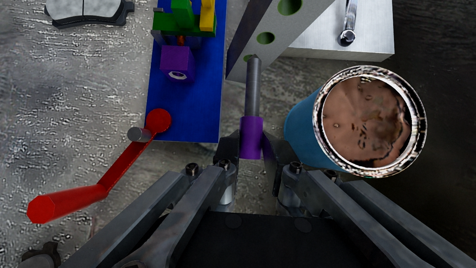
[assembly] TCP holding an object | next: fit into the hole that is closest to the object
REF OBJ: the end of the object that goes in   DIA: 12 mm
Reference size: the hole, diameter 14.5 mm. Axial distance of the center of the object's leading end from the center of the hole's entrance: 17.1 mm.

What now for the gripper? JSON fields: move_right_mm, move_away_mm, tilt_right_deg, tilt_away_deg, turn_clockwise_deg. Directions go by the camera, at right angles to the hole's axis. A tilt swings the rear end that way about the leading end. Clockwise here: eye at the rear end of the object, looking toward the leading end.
{"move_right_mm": 8.6, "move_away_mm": 4.3, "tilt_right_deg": 0, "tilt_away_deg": -1, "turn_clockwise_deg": 0}
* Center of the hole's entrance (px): (265, 38)
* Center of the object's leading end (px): (254, 54)
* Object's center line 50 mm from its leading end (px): (251, 114)
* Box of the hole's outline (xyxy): [257, 32, 274, 44]
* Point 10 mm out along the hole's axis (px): (265, 49)
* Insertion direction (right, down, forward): [0.05, -0.99, 0.11]
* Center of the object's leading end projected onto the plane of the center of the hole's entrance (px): (255, 35)
